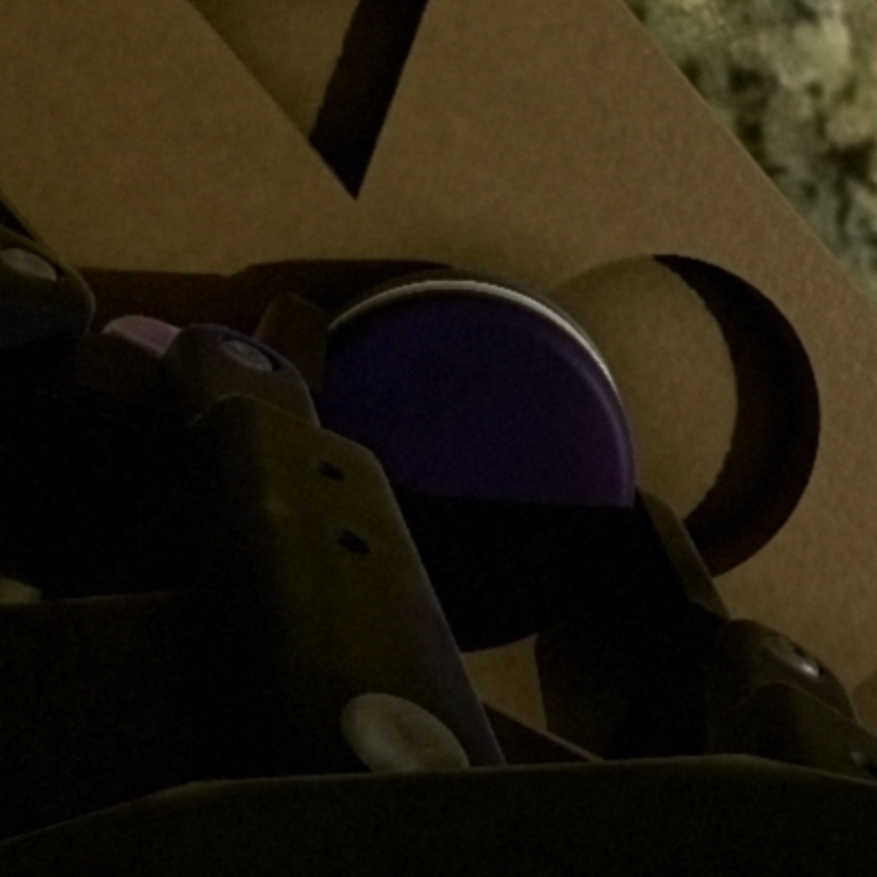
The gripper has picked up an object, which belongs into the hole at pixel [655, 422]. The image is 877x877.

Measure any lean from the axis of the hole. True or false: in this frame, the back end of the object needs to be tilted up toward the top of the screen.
True
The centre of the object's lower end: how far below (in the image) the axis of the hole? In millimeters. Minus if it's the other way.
+0.4
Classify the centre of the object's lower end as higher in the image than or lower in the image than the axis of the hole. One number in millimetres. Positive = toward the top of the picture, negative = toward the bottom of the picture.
-0.4
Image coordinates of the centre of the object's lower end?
[450, 436]
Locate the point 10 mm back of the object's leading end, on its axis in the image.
[450, 467]
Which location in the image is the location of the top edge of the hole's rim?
[655, 254]
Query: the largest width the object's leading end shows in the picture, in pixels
343
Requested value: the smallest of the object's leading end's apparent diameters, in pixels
330
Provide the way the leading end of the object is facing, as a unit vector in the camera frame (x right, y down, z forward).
[0.01, -0.10, 0.99]
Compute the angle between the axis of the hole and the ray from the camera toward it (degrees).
18.6
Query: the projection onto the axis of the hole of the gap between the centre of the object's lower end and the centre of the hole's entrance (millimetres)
3.5
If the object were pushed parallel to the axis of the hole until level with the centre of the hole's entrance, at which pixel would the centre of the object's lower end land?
[447, 429]
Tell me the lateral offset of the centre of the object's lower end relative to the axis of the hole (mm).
25.1
